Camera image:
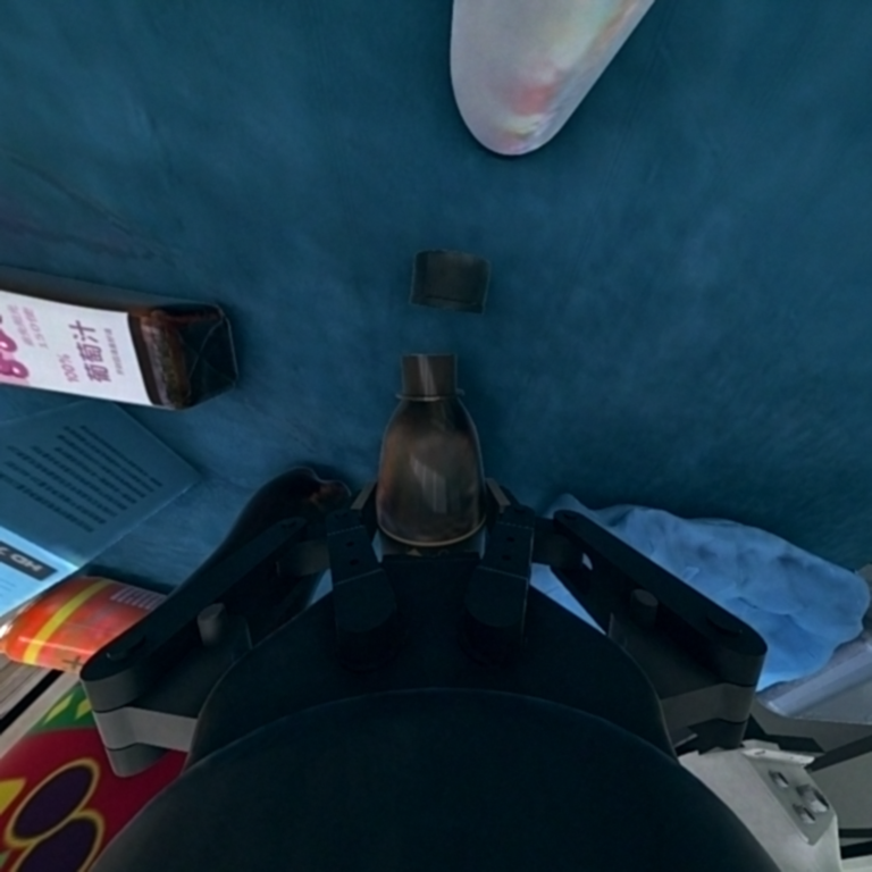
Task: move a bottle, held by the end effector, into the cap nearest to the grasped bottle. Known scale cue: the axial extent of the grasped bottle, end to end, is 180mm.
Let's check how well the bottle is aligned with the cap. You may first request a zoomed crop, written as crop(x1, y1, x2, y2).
crop(270, 210, 610, 550)
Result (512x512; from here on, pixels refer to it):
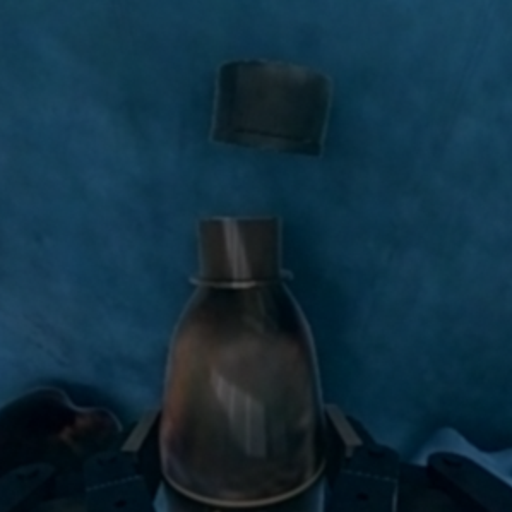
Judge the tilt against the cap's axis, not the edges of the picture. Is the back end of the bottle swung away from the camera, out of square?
No
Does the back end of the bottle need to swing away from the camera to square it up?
Yes
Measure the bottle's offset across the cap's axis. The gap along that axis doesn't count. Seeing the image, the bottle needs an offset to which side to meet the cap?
The right
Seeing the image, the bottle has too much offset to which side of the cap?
The left
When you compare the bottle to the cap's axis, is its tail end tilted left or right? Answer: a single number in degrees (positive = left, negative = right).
-8.8
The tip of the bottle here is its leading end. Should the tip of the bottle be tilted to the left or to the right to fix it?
The tip should be tilted to the right.
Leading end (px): (239, 217)
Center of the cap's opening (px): (265, 149)
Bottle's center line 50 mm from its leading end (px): (242, 371)
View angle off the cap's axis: 89.9°
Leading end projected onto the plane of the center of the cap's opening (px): (247, 146)
